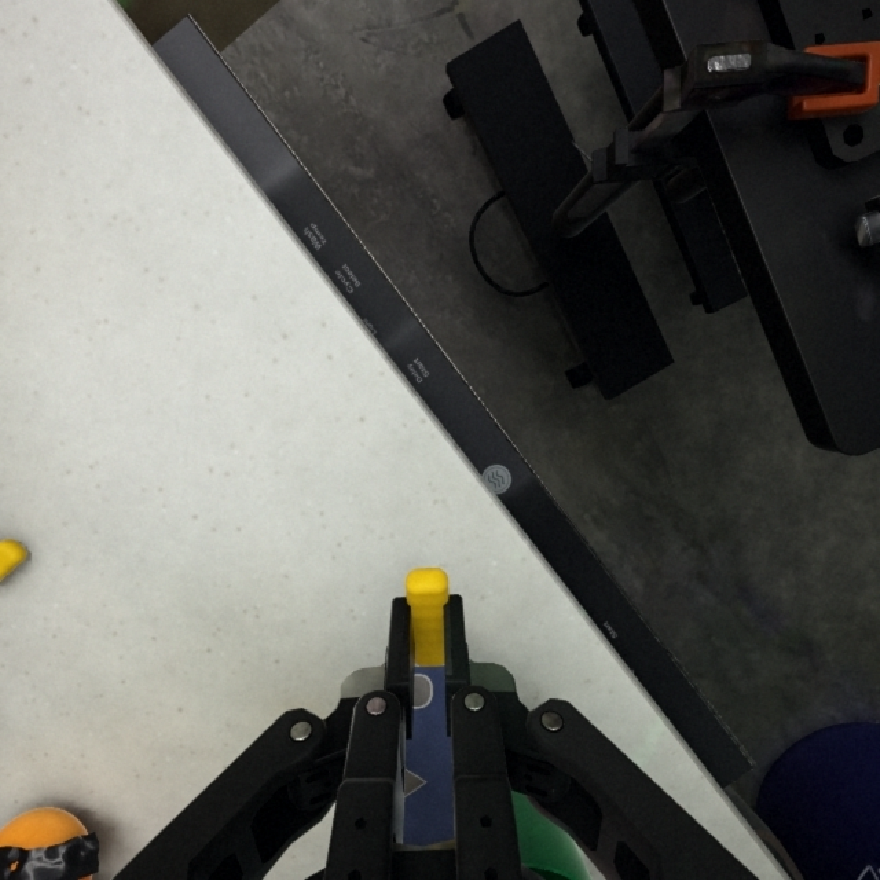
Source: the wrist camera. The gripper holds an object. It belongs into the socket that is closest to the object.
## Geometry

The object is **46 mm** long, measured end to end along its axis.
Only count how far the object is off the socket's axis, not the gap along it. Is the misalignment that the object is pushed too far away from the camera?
No

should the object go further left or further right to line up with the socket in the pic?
further left

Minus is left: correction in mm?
-9.1 mm

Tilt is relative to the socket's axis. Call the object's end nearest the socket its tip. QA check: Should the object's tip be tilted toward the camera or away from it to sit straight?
The tip should be tilted 2.0° away from the camera.
